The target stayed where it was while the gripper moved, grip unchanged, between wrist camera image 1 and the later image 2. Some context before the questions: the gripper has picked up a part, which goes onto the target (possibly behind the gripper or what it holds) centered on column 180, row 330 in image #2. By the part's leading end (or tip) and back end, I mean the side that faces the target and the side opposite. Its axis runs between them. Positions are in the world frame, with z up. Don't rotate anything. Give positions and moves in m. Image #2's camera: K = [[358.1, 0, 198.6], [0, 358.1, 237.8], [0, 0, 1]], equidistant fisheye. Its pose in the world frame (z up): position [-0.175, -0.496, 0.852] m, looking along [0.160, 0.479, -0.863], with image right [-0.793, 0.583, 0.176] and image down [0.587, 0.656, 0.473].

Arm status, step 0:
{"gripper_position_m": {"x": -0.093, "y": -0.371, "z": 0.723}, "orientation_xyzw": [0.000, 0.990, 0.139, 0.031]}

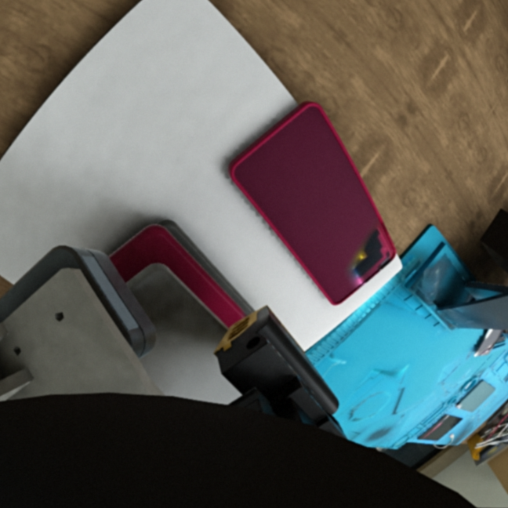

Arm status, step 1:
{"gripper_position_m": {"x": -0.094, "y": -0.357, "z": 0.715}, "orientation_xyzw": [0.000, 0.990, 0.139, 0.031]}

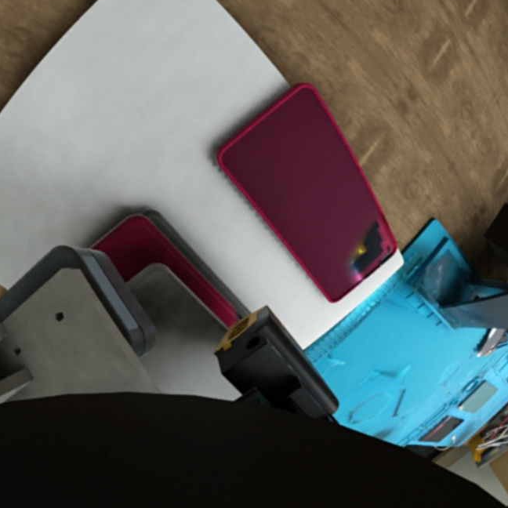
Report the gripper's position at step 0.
{"x": -0.093, "y": -0.371, "z": 0.723}

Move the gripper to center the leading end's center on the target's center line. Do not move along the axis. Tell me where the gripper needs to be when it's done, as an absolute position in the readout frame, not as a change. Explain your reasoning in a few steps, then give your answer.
Now at {"x": -0.094, "y": -0.357, "z": 0.715}
Move by {"x": -0.002, "y": -0.004, "z": 0.000}
x: -0.094 - 0.002 = -0.096
y: -0.357 - 0.004 = -0.361
z: 0.715 + 0.000 = 0.715
Answer: {"x": -0.096, "y": -0.361, "z": 0.715}

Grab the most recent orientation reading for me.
[0.000, 0.990, 0.139, 0.031]

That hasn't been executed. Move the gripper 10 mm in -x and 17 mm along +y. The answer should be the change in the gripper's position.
{"x": -0.010, "y": 0.017, "z": 0.000}
